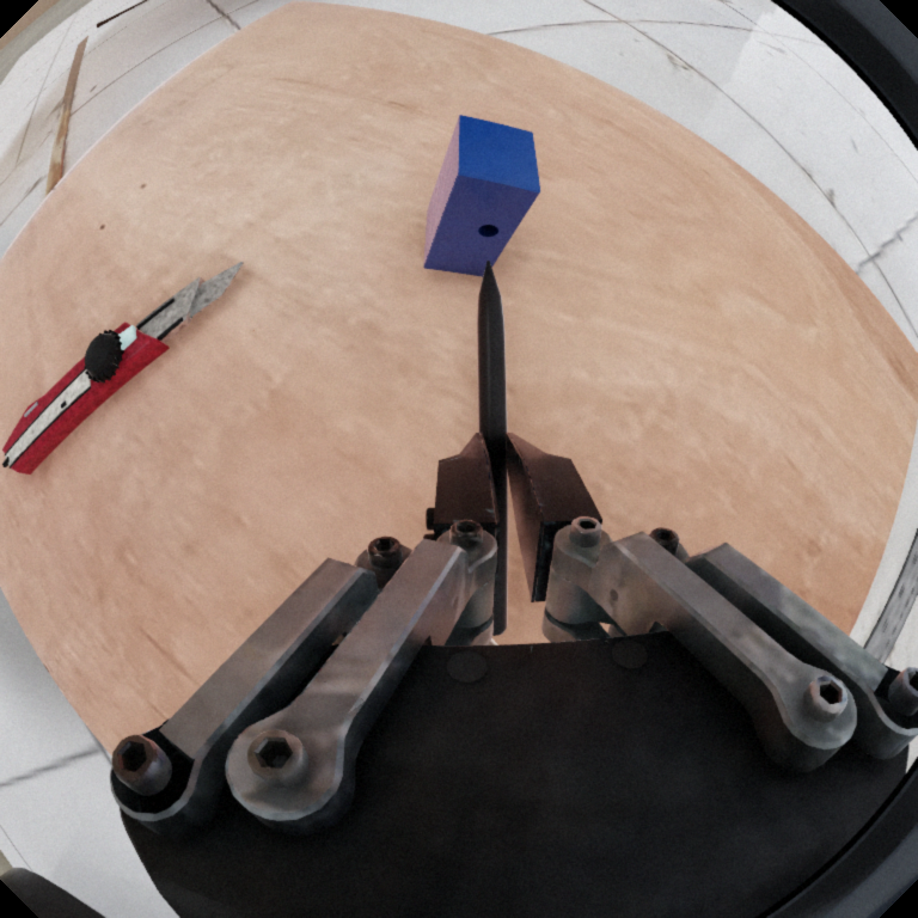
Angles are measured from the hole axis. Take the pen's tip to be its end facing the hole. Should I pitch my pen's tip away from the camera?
Yes.
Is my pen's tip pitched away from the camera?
No.
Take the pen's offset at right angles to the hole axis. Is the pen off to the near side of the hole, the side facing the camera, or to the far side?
near
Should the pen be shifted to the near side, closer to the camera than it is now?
No
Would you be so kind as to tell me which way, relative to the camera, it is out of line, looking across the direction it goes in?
Toward the camera
